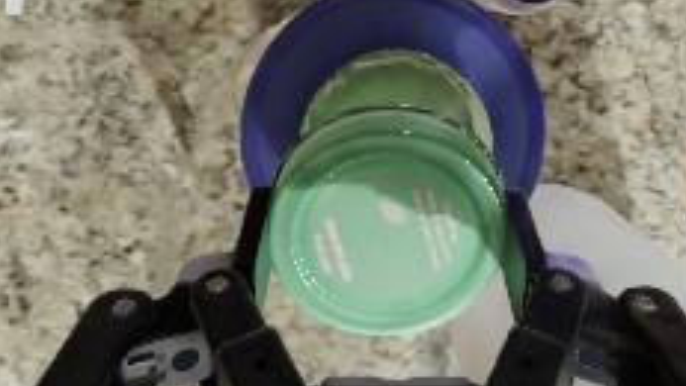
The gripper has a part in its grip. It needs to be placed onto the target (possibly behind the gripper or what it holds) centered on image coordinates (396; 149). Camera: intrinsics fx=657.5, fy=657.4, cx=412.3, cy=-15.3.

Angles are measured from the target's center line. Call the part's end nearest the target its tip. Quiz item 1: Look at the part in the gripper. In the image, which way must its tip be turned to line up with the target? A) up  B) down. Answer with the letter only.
B

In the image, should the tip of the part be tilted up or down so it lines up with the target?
down

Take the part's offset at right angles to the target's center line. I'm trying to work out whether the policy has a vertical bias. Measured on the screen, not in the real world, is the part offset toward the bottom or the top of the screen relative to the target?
Bottom

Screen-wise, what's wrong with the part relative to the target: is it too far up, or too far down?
It's too far down on the screen.

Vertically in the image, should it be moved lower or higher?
Higher

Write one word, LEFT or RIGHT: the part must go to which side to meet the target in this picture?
RIGHT

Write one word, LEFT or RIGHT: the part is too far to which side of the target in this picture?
LEFT
